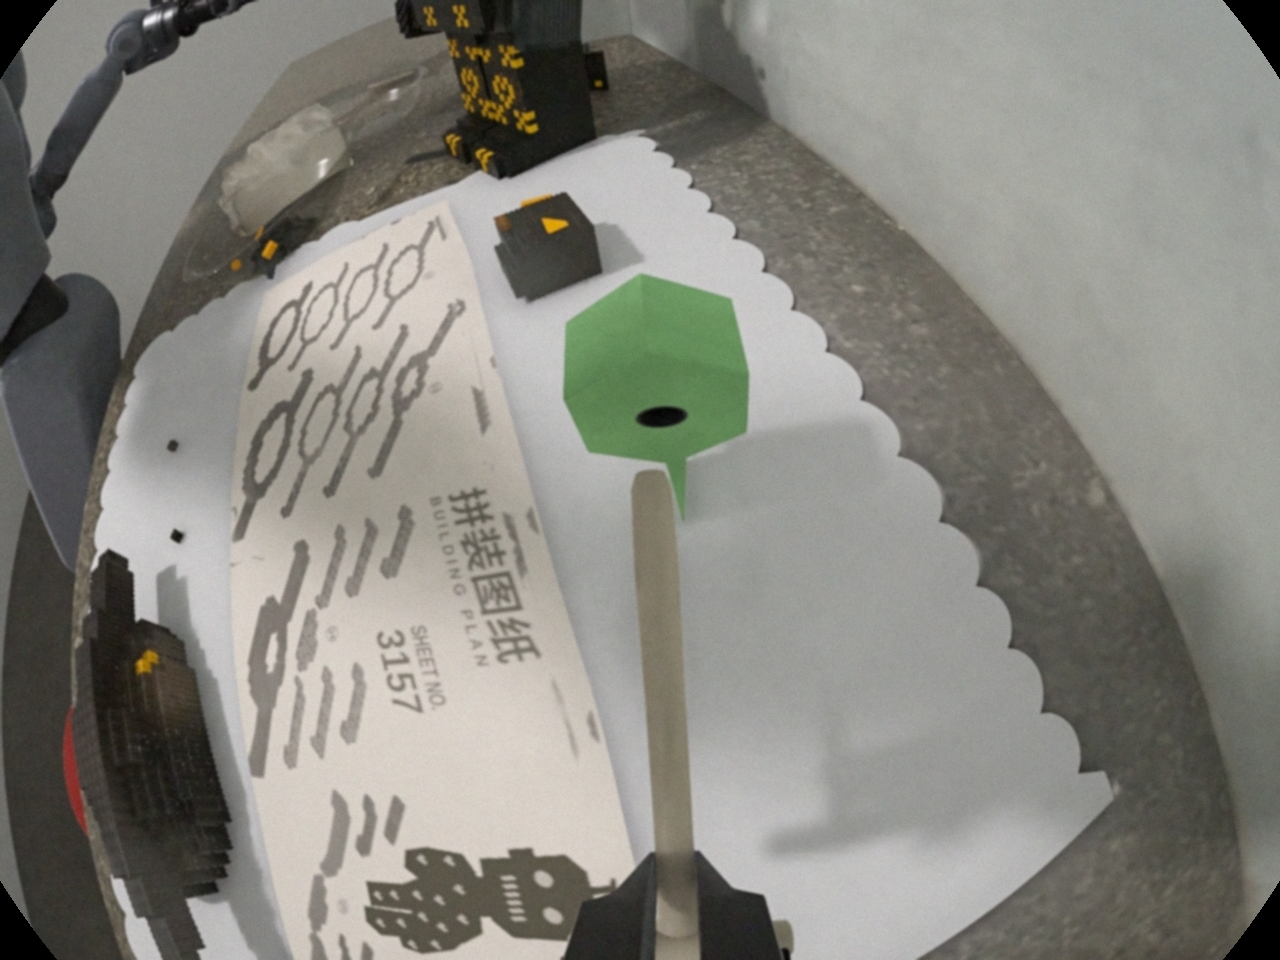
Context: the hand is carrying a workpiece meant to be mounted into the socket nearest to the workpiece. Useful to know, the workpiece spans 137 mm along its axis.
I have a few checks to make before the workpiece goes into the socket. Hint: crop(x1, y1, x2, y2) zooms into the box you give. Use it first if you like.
crop(510, 380, 790, 660)
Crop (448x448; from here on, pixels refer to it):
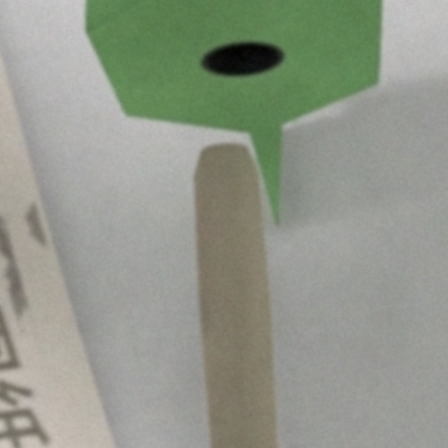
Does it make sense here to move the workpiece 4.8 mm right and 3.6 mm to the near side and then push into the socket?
Yes. It's already straight, so go ahead.
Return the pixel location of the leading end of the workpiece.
x=223, y=145
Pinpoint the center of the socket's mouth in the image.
x=242, y=59
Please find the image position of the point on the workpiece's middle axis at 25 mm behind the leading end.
x=233, y=279
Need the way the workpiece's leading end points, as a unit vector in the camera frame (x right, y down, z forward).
[-0.05, -0.89, 0.45]
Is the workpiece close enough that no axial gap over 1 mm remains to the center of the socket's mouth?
no
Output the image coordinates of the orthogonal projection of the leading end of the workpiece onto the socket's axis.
x=249, y=133
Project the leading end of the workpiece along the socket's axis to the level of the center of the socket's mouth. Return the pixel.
x=218, y=72
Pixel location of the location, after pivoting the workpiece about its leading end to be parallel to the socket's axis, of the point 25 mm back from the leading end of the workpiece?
x=233, y=278
